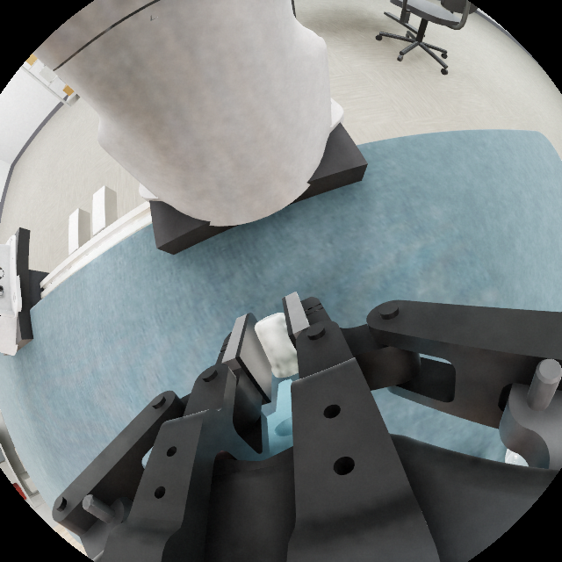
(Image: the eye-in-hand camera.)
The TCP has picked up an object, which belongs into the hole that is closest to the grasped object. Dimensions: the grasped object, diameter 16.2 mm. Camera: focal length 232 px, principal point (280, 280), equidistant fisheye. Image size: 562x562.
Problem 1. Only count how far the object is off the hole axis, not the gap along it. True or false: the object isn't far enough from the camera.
False
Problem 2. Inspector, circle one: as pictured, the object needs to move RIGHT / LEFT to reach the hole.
Left
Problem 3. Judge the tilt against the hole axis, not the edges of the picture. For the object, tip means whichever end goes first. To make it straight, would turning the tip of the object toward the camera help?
Yes
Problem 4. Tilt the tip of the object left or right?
Left
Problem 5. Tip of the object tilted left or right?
Right
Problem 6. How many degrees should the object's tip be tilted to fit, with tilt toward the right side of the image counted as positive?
-2°
